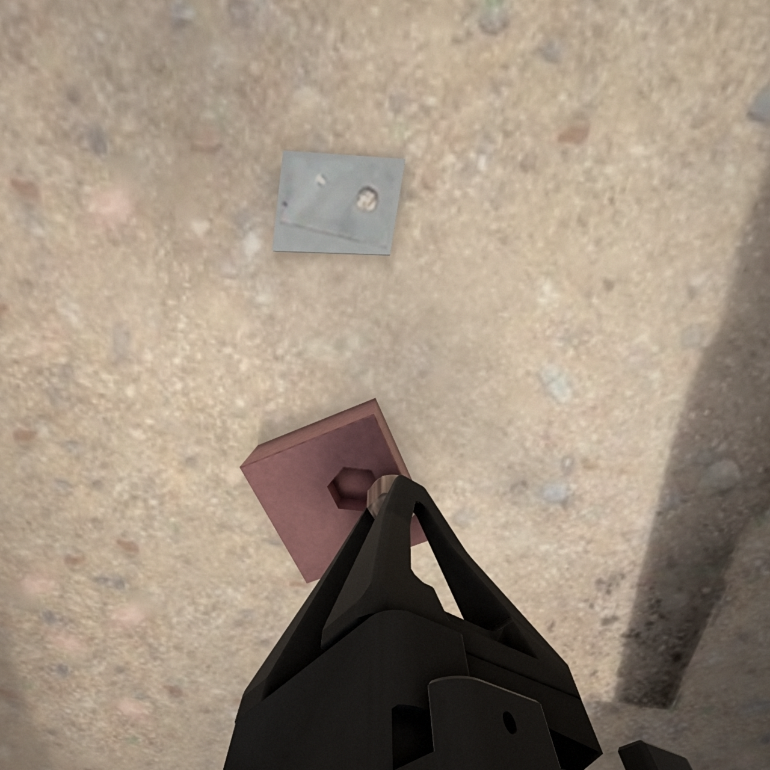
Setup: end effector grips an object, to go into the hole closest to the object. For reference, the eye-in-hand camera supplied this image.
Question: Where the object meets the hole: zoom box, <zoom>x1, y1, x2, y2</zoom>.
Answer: <zoom>300, 400, 550, 650</zoom>
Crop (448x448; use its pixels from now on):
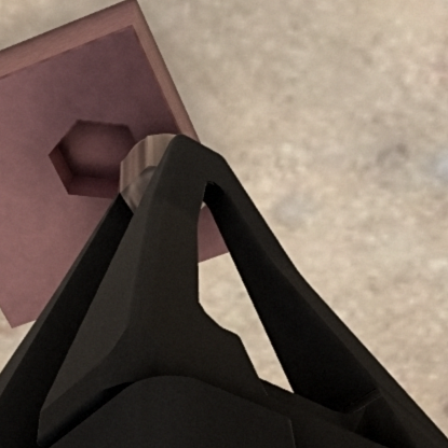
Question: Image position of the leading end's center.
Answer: (164,160)
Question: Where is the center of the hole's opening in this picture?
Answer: (97,160)
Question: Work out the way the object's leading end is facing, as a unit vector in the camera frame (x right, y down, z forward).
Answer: [-0.03, -0.50, 0.87]
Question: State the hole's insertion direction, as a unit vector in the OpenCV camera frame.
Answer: [0.00, -0.25, 0.97]
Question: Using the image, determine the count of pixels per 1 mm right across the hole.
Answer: 3.6
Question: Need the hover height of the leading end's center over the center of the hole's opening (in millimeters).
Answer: 12.8 mm
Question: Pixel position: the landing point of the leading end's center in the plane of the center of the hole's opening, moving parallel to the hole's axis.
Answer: (163,135)
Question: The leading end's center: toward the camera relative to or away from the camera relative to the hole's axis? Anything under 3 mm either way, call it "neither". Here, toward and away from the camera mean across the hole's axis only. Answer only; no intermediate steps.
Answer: toward
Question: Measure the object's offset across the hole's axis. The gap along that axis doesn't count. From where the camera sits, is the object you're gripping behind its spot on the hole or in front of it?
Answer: In front
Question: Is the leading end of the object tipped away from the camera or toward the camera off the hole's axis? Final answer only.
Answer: toward
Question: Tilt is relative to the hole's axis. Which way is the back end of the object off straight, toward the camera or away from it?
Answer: Away from the camera, by 15°.
